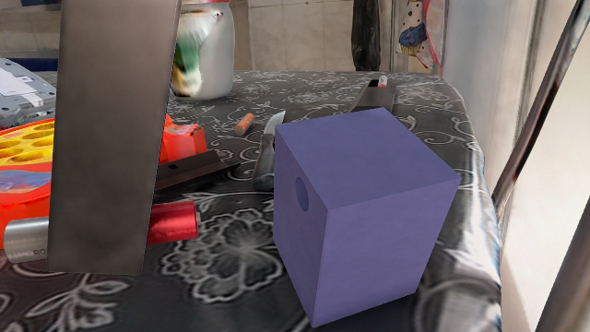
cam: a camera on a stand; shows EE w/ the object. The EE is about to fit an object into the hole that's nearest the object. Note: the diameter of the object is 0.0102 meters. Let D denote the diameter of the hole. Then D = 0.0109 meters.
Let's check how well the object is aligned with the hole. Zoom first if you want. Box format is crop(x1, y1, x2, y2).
crop(110, 70, 350, 310)
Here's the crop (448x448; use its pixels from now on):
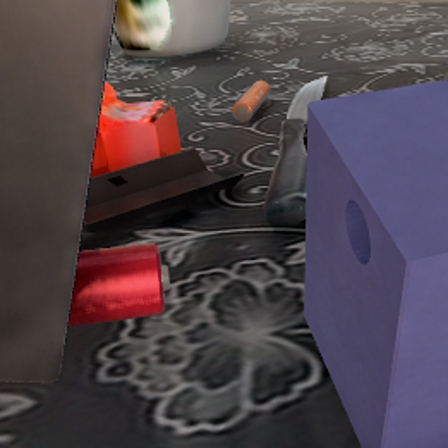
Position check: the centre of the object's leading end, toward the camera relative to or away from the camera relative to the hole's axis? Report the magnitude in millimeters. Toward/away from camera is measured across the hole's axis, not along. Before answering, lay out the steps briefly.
Leading end at (168, 277), hole at (357, 232)
Gap along the axis ≈ 31.3 mm
Pushed straight in, it lands at (367, 231)
Its miss has a component of 9.5 px toward the camera
Scale that way ≈ 1.97 px/mm
Offset = 9.5 / 1.97 = 4.8 mm
=> toward, 4.8 mm
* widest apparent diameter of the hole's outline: 66 px
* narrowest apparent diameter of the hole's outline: 21 px
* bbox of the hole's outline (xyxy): [345, 199, 370, 264]
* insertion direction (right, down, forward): [0.93, -0.19, 0.31]
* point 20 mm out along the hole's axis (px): (239, 259)
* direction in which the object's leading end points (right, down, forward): [0.96, -0.09, 0.27]
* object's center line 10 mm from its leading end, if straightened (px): (97, 293)
